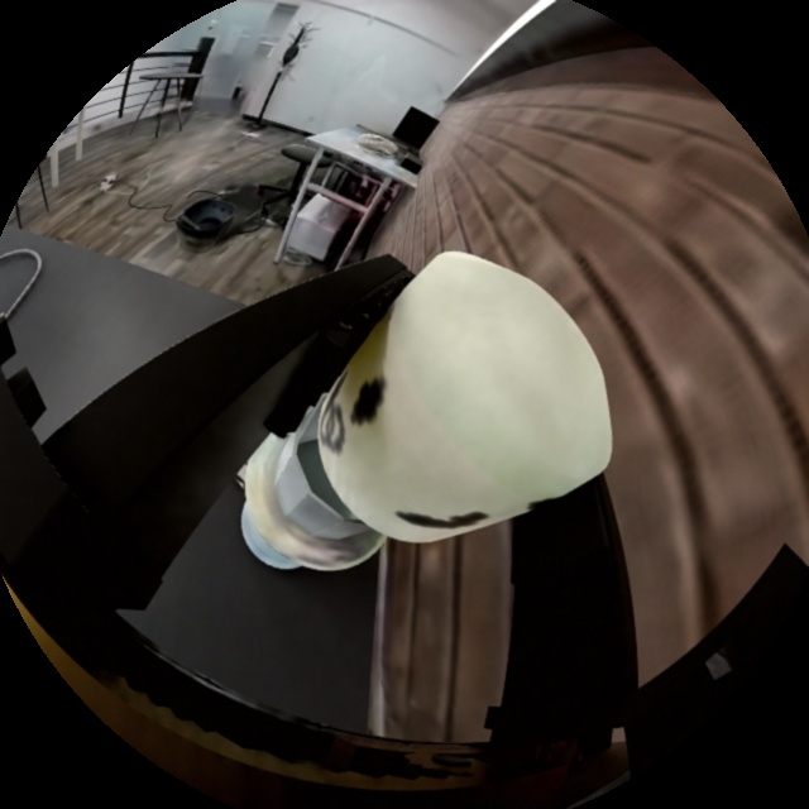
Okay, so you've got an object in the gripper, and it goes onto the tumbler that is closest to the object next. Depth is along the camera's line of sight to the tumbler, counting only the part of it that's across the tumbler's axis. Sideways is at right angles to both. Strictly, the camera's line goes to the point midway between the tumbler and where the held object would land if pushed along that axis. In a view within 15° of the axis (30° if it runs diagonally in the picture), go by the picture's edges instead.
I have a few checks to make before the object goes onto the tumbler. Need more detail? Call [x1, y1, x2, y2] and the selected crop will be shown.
[180, 270, 570, 660]
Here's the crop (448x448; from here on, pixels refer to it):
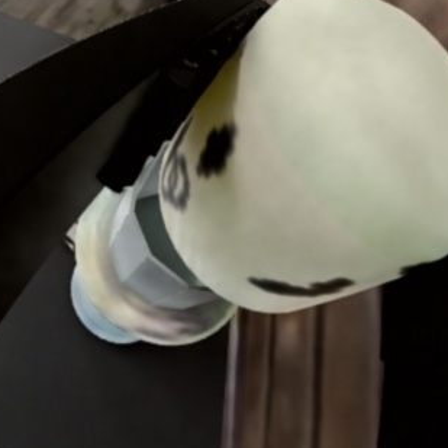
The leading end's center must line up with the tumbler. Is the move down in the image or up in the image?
Up
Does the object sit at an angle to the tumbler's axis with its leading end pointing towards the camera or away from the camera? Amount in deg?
0°
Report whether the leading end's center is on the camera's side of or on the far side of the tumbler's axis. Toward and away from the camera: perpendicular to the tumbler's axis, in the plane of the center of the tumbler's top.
Far side
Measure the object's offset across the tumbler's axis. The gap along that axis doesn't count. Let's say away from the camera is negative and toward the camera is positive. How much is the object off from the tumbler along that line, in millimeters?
-2.0 mm
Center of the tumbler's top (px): [214, 209]
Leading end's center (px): [268, 200]
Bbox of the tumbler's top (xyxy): [130, 136, 284, 293]
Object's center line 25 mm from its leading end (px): [322, 159]
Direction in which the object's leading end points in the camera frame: [-0.50, 0.48, 0.72]
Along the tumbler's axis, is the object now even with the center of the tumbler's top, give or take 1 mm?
No
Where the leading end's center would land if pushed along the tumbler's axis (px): [232, 225]
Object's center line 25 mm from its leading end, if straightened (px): [322, 160]
